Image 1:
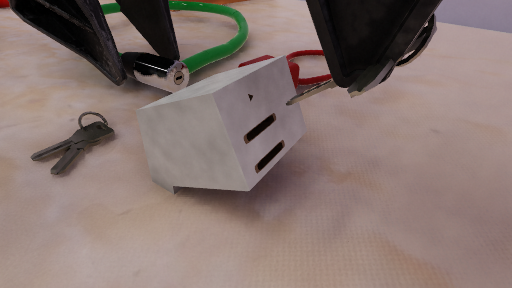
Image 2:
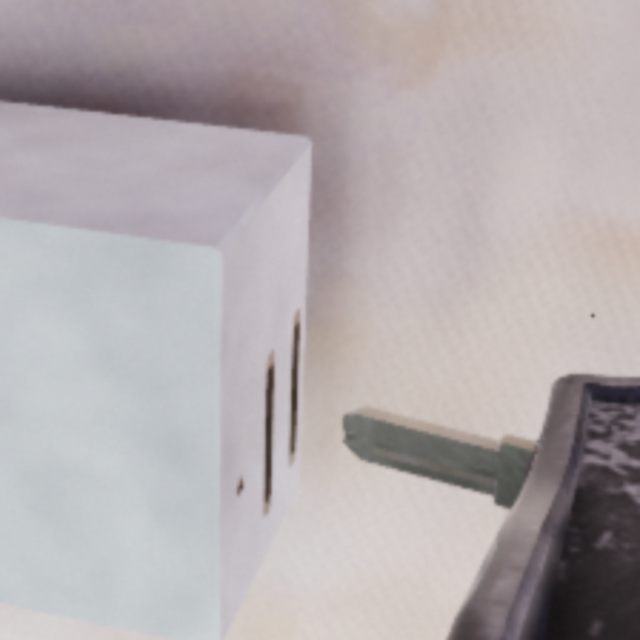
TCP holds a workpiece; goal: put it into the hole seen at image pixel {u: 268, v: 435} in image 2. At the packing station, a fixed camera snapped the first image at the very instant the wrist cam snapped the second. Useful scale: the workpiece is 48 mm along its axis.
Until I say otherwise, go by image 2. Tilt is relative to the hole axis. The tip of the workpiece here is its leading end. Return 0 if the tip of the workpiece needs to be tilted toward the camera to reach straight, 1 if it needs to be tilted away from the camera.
0
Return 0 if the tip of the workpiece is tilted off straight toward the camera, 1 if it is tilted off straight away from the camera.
1
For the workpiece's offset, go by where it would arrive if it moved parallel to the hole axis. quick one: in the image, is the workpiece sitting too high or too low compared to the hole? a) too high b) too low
a
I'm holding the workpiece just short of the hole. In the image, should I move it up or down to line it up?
down
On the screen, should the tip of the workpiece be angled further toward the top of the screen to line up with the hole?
No
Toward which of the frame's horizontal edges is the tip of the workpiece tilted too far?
Toward the top edge
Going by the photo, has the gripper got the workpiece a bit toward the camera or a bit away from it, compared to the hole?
A bit toward the camera, 7.9 mm.
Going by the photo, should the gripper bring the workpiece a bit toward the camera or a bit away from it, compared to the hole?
A bit away from the camera, 7.9 mm.
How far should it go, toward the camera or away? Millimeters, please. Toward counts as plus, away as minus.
-7.9 mm
